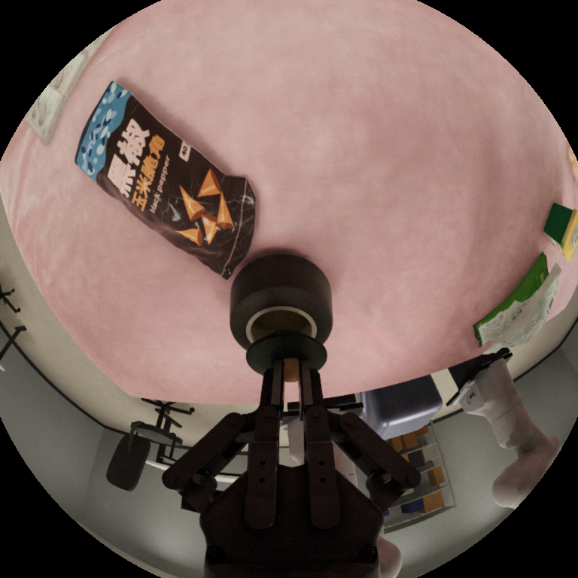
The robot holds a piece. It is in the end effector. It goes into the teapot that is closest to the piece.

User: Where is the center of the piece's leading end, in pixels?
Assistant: (286, 346)
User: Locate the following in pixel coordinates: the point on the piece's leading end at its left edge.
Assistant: (259, 346)
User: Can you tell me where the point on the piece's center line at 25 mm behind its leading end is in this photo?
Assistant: (286, 374)
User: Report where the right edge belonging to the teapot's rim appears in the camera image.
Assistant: (312, 332)
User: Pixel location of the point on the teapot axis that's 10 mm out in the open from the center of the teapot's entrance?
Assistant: (281, 342)
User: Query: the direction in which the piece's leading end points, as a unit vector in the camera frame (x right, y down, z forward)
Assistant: [-0.02, -0.62, 0.79]
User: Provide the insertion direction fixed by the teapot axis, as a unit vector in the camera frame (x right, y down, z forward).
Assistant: [-0.03, -0.58, 0.82]
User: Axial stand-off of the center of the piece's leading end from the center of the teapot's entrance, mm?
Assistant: 13.6 mm
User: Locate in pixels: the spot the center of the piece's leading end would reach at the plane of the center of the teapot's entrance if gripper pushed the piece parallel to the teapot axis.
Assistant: (285, 334)
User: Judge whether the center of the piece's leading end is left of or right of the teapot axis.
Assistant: right
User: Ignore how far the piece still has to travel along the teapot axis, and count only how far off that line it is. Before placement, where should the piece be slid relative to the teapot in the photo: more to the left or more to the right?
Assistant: It should be slid more to the left.
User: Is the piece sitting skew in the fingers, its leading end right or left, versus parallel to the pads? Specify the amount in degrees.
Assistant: left, 1°
